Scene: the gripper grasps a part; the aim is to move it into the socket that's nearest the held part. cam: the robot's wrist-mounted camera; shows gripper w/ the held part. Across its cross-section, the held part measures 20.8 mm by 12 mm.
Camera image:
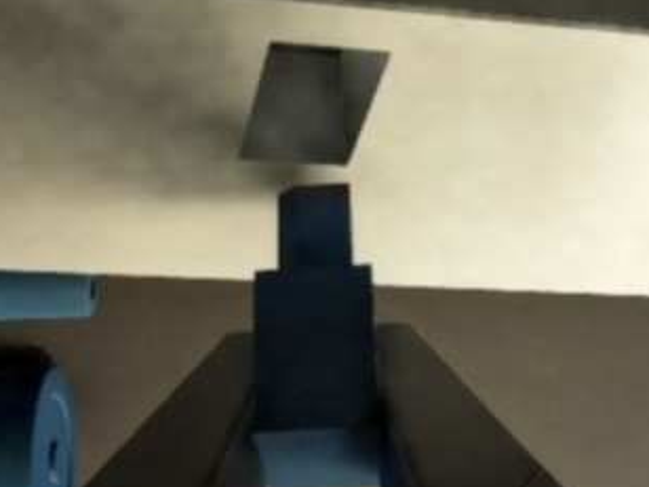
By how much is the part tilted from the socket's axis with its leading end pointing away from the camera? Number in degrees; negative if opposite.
-4.7
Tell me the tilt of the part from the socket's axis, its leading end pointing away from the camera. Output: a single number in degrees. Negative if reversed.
-4.7
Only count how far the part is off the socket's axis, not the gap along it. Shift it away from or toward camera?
Toward
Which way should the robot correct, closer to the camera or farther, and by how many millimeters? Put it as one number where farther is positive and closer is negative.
-12.8 mm
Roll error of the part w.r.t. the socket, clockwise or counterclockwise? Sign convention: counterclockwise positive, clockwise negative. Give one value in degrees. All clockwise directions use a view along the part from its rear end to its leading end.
14.8
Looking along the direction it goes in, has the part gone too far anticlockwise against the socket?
Yes
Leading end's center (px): [317, 218]
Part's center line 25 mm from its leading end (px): [321, 443]
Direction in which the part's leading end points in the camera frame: [-0.07, -0.80, 0.59]
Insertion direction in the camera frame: [-0.10, -0.75, 0.66]
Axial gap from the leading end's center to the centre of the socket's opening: 6.2 mm
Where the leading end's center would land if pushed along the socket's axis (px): [315, 172]
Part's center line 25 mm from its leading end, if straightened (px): [327, 435]
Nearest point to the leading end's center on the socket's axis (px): [313, 155]
